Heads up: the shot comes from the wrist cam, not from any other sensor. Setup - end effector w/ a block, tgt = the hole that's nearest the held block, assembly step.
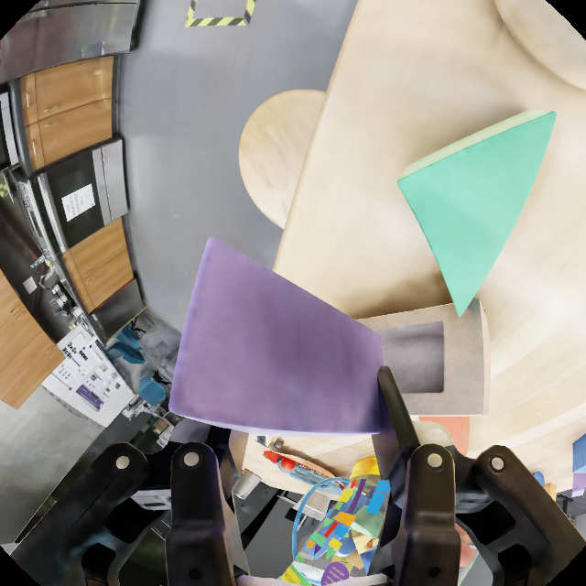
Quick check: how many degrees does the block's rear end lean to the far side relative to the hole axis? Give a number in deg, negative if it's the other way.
0
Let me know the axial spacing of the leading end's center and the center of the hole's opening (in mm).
51.0
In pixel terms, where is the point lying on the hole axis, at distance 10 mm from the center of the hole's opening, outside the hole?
[374, 356]
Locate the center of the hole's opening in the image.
[382, 360]
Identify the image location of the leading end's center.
[310, 395]
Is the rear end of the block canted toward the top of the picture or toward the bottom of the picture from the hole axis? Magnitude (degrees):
0 deg
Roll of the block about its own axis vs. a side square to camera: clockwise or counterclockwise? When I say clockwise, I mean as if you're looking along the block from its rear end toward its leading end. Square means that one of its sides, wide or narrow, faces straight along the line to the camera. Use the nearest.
Counterclockwise
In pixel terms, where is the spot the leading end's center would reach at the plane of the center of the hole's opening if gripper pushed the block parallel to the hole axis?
[367, 403]
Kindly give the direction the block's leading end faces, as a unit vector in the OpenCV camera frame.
[0.71, 0.39, 0.59]
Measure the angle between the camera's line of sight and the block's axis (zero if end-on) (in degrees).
43
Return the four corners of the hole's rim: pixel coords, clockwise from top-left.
[335, 334], [443, 320], [443, 392], [328, 391]
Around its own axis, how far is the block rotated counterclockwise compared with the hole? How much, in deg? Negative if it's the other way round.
11
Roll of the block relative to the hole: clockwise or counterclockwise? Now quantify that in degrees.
11 deg counterclockwise
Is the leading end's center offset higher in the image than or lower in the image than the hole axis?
Lower
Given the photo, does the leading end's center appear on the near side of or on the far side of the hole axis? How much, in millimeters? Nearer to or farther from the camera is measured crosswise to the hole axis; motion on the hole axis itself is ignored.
1.4 mm to the far side
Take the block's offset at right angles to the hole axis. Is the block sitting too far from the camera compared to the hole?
Yes
